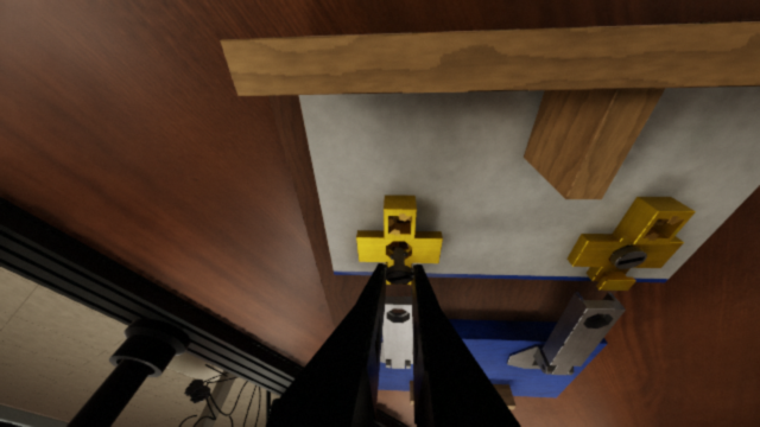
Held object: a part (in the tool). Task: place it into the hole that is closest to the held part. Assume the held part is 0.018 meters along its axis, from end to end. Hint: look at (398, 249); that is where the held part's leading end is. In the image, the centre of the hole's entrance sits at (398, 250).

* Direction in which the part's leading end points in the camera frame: [0.03, -0.74, 0.67]
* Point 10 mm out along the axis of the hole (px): (398, 263)
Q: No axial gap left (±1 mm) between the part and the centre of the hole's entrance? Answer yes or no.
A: Yes
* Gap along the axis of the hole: 0.5 mm
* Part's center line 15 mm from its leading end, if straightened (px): (398, 269)
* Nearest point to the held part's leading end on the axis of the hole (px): (398, 251)
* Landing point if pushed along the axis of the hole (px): (398, 248)
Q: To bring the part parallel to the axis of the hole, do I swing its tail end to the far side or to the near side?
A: Near side
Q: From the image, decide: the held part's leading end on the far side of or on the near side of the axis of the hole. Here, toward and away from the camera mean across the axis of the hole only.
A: Near side
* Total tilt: 12°
